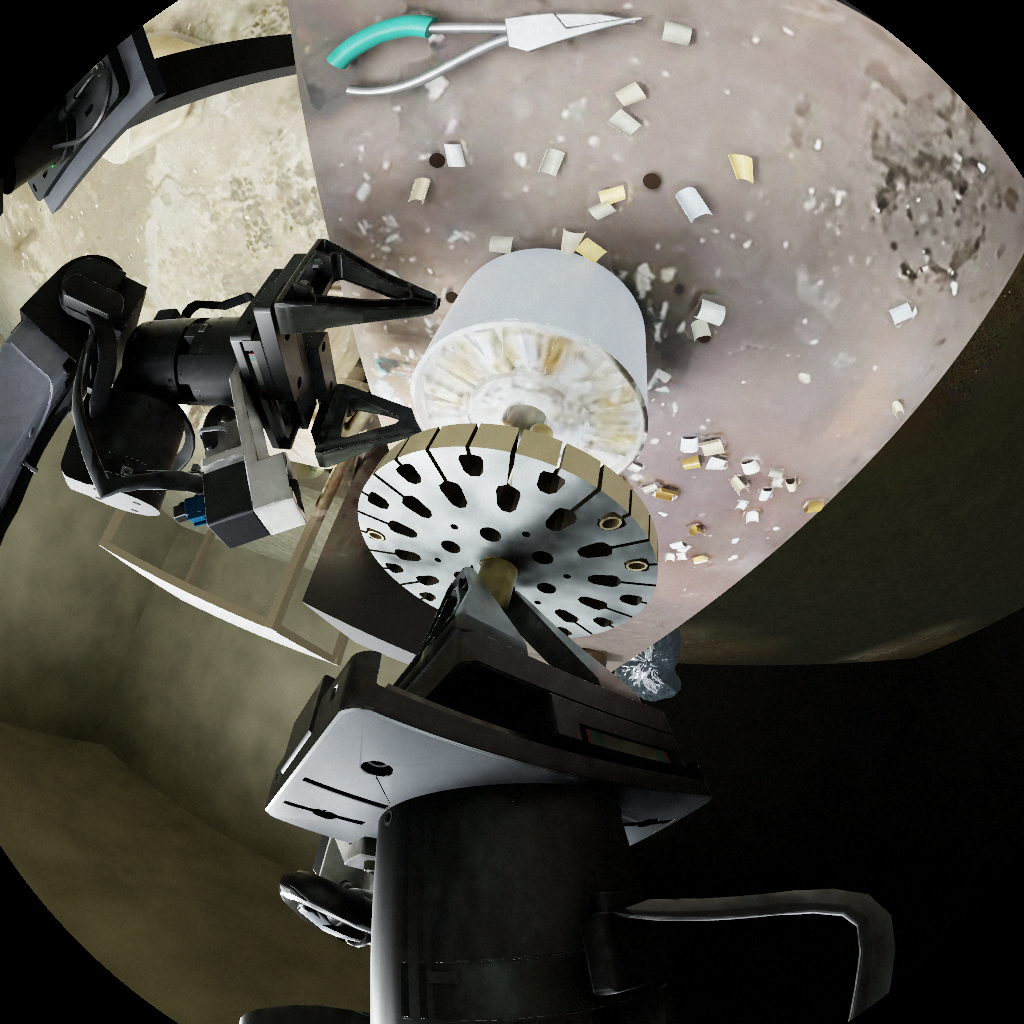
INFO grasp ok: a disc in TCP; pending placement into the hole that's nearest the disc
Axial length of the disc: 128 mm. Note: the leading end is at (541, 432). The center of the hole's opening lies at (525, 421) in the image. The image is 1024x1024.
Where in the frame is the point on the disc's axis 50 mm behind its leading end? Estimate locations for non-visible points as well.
(521, 497)
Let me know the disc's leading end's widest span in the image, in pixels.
24 px
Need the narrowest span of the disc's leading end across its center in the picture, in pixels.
19 px
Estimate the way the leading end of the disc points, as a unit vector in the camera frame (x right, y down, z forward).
[0.24, -0.73, 0.64]
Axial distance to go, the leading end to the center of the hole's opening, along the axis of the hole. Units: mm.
4 mm
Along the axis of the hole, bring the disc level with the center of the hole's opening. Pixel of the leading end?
(542, 428)
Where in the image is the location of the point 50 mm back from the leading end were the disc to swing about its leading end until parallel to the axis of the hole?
(524, 509)
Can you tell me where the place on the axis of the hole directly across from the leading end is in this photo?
(524, 426)
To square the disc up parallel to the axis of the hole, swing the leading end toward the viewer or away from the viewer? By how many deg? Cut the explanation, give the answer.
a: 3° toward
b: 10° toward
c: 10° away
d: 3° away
b
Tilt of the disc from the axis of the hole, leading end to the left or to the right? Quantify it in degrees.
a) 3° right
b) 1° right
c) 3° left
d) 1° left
a
